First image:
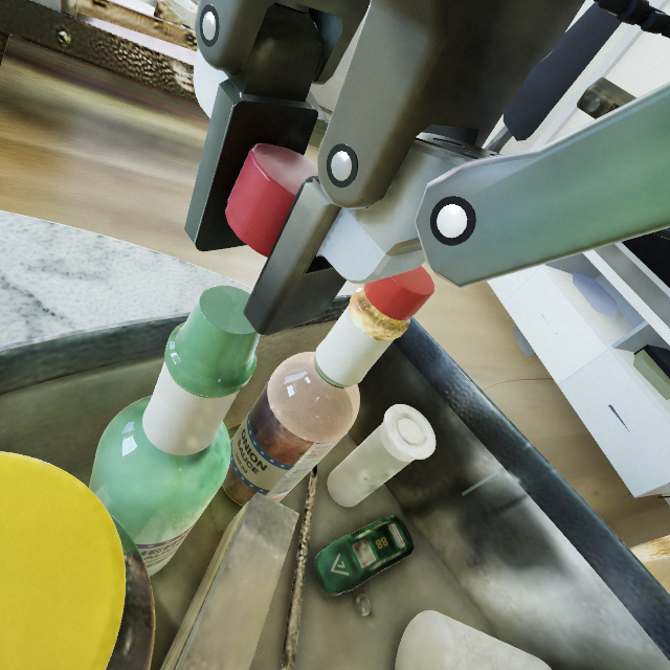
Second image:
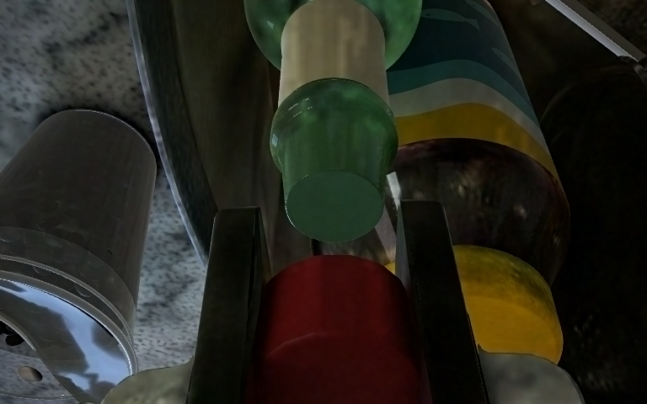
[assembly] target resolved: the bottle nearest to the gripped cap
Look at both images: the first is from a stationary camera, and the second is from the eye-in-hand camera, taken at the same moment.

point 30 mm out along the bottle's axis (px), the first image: [276, 214]
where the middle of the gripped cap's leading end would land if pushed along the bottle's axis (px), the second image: [334, 200]
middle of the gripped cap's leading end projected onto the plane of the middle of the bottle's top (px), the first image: [239, 307]
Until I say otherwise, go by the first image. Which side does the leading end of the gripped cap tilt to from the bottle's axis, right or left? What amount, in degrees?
left, 4 degrees
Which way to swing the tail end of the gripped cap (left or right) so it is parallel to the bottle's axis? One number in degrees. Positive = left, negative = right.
4
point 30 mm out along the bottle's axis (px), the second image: [334, 346]
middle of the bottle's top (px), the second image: [334, 208]
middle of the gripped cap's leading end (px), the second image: [334, 311]
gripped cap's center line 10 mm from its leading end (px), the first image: [295, 195]
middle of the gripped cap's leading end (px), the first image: [274, 232]
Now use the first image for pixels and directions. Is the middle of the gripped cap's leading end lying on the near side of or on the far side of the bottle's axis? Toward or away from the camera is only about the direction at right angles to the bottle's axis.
far side
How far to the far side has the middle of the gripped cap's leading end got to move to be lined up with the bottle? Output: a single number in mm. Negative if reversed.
-1.4
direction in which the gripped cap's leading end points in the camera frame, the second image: [-0.01, -0.61, 0.80]
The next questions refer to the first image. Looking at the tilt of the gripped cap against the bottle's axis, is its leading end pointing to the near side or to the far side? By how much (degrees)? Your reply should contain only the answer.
near side, 2 degrees
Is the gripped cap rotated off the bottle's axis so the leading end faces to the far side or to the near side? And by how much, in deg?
near side, 2 degrees
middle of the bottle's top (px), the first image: [233, 308]
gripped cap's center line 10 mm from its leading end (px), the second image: [335, 365]
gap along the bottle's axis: 25.1 mm
